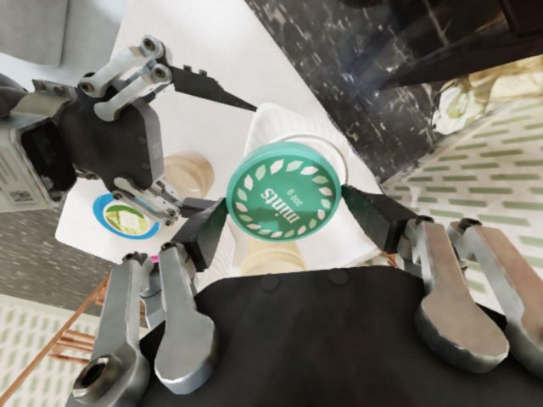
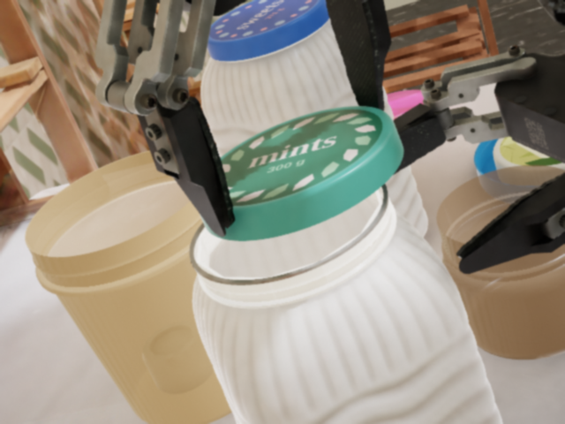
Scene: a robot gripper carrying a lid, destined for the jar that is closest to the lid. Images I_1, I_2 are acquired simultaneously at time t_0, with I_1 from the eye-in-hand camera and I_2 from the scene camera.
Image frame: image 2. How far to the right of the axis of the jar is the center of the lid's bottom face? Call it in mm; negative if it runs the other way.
11.1

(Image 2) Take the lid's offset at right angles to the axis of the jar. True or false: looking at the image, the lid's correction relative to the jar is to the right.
False

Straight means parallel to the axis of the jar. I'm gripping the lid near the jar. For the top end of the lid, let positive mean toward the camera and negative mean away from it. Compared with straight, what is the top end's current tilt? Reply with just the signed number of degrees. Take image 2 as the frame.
-4

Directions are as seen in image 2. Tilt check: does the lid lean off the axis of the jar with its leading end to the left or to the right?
right

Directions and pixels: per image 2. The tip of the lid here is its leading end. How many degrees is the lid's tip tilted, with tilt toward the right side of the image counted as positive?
2°

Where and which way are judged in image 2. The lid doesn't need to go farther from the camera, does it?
No, it doesn't.

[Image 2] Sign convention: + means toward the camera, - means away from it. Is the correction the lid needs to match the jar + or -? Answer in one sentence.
The correction is +.
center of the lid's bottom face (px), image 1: (282, 196)
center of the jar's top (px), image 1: (298, 187)
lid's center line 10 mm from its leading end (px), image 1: (283, 203)
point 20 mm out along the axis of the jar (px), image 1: (303, 199)
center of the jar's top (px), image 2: (286, 219)
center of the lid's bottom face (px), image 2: (301, 181)
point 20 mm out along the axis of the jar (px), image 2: (270, 177)
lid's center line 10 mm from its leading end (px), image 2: (293, 160)
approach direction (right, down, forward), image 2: [0.32, 0.83, 0.46]
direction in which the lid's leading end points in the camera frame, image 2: [0.36, 0.84, 0.40]
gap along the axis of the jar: 8.5 mm
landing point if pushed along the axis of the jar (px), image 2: (308, 198)
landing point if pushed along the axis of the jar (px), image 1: (281, 191)
